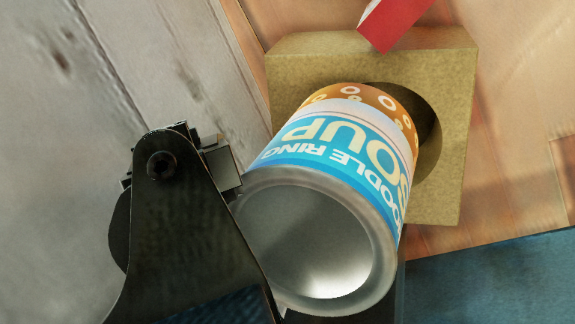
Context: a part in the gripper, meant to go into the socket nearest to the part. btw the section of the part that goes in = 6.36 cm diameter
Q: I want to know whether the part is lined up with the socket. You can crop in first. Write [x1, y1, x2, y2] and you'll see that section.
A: [220, 0, 530, 310]
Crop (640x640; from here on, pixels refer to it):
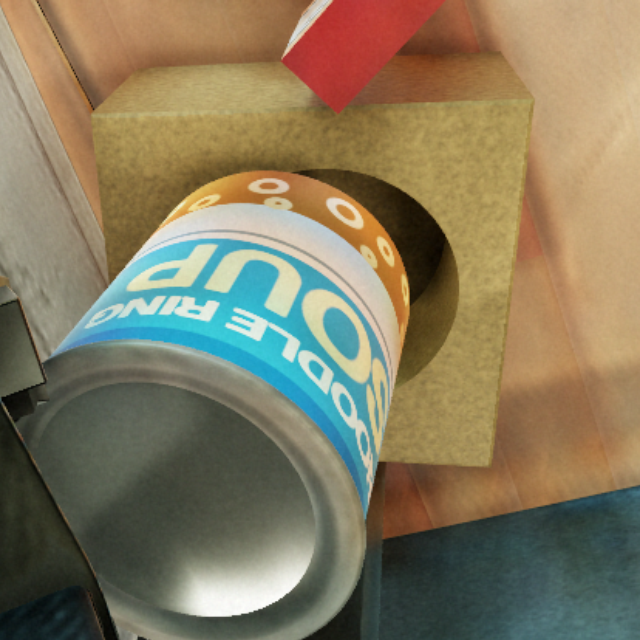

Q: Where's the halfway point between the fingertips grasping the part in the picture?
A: (1,511)

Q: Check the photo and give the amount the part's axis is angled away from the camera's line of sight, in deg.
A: 30

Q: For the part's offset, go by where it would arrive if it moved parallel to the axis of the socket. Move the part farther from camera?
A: Yes

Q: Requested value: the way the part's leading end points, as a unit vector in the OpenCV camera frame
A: [0.35, -0.49, 0.80]

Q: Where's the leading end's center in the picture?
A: (272,296)

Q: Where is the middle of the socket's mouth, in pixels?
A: (321,295)

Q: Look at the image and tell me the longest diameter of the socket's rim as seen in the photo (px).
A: 266

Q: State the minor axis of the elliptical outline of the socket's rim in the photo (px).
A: 236

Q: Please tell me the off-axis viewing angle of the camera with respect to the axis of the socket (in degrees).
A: 25

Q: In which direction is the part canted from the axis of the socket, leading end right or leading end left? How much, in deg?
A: 8° right

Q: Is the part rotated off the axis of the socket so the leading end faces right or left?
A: right

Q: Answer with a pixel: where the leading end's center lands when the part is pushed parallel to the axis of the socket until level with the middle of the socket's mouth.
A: (276,279)

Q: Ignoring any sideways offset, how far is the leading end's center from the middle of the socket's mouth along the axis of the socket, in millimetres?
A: 10.2 mm

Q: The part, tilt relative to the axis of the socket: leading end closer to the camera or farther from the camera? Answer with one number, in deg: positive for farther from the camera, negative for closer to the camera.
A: -3

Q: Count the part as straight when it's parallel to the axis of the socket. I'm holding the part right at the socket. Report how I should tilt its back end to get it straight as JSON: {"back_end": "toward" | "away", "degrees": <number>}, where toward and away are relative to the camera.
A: {"back_end": "toward", "degrees": 3}

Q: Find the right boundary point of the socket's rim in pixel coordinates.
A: (456,312)

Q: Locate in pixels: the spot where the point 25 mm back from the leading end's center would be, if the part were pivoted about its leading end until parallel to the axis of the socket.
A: (263,346)
